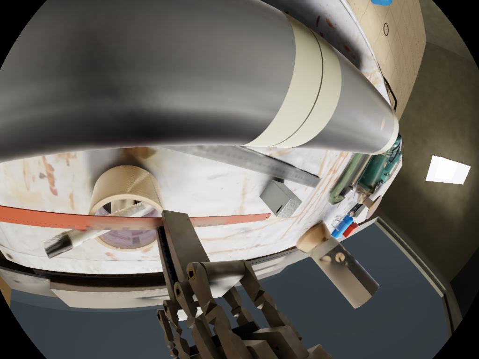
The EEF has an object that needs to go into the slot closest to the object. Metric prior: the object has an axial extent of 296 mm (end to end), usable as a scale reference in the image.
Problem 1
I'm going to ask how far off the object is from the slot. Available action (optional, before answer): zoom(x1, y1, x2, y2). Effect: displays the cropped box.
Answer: zoom(220, 180, 320, 280)
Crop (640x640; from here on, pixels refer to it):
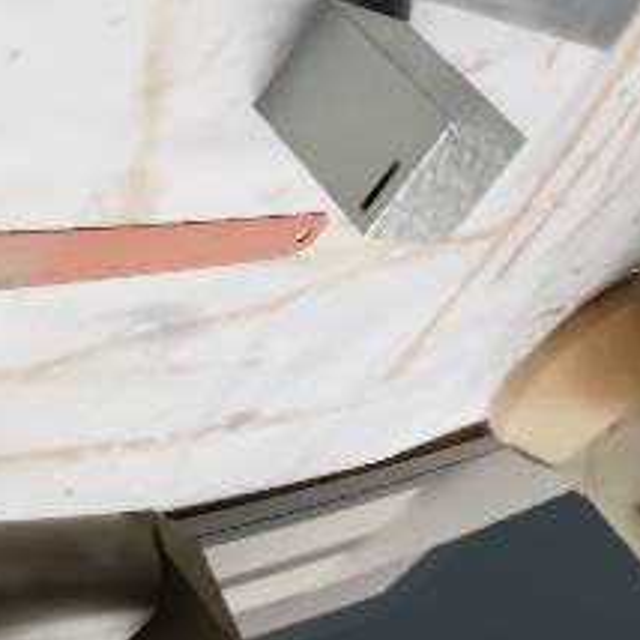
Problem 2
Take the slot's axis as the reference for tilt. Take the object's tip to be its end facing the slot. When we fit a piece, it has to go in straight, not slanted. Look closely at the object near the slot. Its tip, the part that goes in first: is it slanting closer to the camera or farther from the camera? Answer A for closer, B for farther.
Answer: B
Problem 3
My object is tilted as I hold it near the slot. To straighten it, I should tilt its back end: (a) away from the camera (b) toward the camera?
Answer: a
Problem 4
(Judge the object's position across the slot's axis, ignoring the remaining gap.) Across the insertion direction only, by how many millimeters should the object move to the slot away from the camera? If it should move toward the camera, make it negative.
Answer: +6.7 mm
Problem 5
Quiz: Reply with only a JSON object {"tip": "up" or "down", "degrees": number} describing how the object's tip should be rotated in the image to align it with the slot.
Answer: {"tip": "down", "degrees": 5}
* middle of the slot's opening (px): [379, 186]
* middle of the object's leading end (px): [318, 232]
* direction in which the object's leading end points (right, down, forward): [0.63, 0.12, 0.77]
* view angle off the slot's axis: 35°
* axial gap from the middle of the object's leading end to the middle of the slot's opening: 30.5 mm
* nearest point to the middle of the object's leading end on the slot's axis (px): [301, 175]
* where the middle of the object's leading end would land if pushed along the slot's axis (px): [397, 239]
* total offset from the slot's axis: 13.7 mm
